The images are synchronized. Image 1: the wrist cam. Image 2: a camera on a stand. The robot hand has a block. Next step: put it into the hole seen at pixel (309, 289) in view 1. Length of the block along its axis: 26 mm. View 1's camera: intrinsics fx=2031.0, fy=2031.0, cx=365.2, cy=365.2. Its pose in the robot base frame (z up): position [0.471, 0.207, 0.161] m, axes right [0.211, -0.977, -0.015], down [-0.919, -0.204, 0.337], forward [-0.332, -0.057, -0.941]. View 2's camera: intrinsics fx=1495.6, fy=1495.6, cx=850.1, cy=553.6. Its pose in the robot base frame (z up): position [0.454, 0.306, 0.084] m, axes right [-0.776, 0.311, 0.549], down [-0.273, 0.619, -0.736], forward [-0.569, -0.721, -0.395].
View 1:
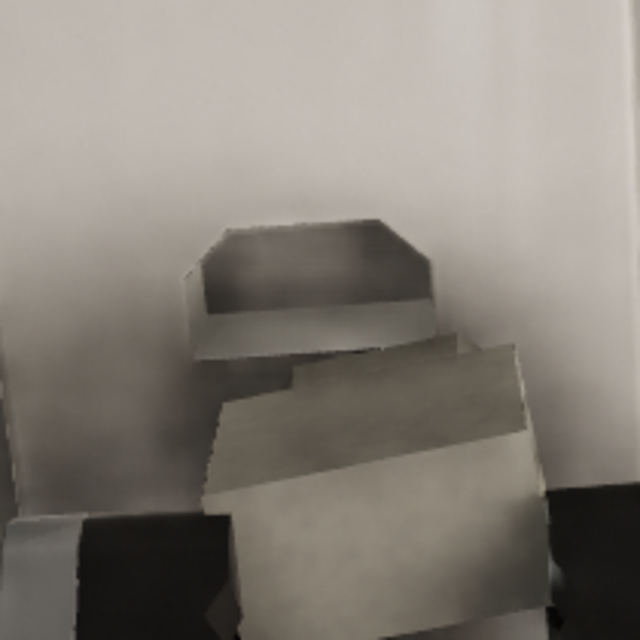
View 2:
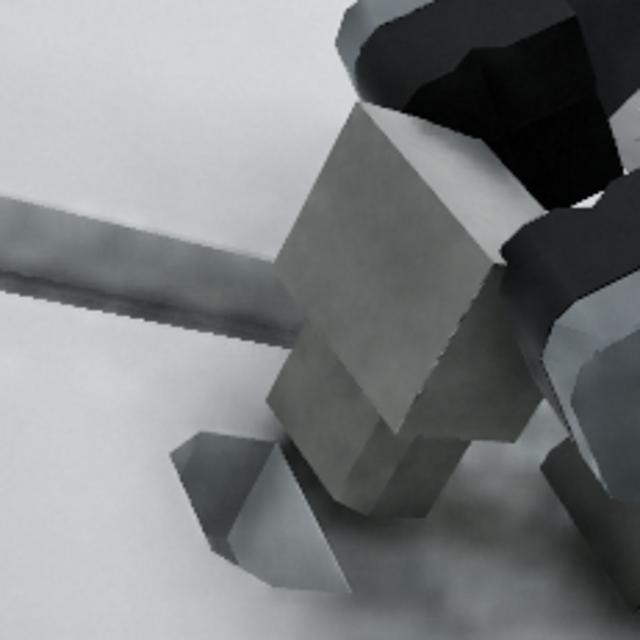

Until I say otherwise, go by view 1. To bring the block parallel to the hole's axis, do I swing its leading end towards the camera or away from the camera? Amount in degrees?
Away, 1°

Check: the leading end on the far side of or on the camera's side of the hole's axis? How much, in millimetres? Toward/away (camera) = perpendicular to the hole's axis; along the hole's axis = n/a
Far side, 7.3 mm

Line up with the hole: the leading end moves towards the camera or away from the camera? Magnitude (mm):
Towards, 7.3 mm

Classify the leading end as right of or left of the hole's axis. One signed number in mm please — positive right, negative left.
6.5

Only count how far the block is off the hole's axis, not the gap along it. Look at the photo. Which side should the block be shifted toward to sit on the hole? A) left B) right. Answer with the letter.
A

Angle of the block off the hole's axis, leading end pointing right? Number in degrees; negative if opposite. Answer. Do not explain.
0
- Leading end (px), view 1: (387, 398)
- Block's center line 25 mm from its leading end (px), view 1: (384, 541)
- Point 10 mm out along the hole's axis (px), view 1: (303, 331)
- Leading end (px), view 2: (340, 451)
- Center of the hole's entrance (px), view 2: (253, 506)
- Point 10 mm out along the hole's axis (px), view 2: (305, 408)
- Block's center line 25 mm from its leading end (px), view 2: (477, 207)
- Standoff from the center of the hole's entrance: 2.8 mm
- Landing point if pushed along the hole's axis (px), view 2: (326, 476)
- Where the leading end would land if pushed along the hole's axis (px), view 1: (387, 385)
